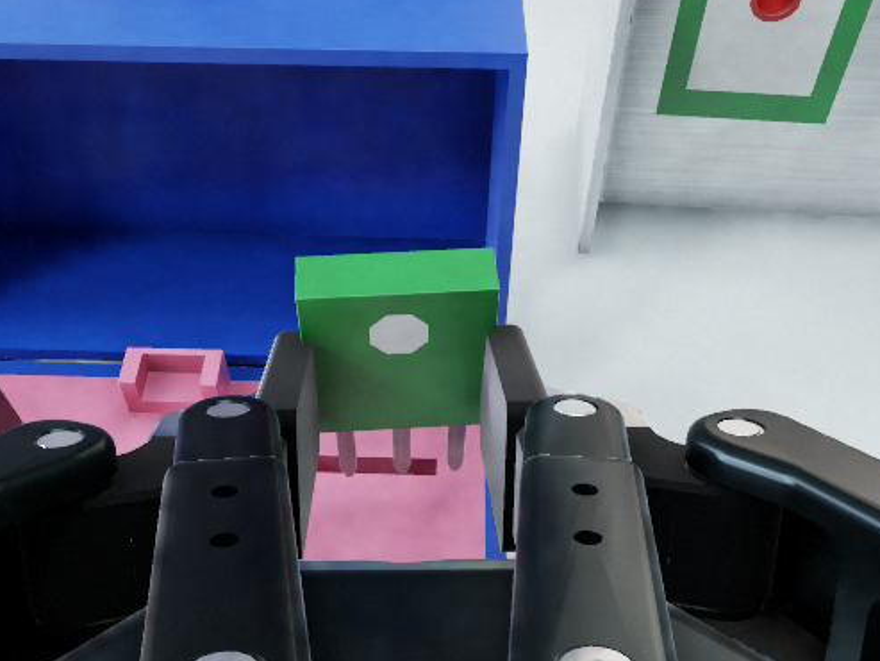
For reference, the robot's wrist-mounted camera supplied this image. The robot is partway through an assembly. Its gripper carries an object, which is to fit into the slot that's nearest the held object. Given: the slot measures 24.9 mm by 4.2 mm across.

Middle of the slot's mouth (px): (374, 465)
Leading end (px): (402, 471)
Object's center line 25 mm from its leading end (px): (399, 391)
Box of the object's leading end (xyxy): [345, 464, 459, 479]
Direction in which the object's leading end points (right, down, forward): [0.00, 0.62, 0.78]
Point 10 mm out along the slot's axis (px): (373, 436)
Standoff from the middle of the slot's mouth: 8.0 mm
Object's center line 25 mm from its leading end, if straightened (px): (400, 391)
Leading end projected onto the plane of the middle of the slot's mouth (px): (402, 493)
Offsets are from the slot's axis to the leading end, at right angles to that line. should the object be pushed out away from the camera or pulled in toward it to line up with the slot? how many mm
pushed out away from the camera, 6.9 mm
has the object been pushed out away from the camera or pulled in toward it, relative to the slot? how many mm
pulled in toward the camera, 6.9 mm
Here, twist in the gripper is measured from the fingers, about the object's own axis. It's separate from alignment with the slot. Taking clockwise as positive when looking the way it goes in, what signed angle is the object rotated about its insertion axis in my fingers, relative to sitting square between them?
-3°
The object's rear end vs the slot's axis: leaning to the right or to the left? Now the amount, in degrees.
0 degrees
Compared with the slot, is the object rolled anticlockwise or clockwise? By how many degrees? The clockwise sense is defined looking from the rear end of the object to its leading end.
6 degrees anticlockwise
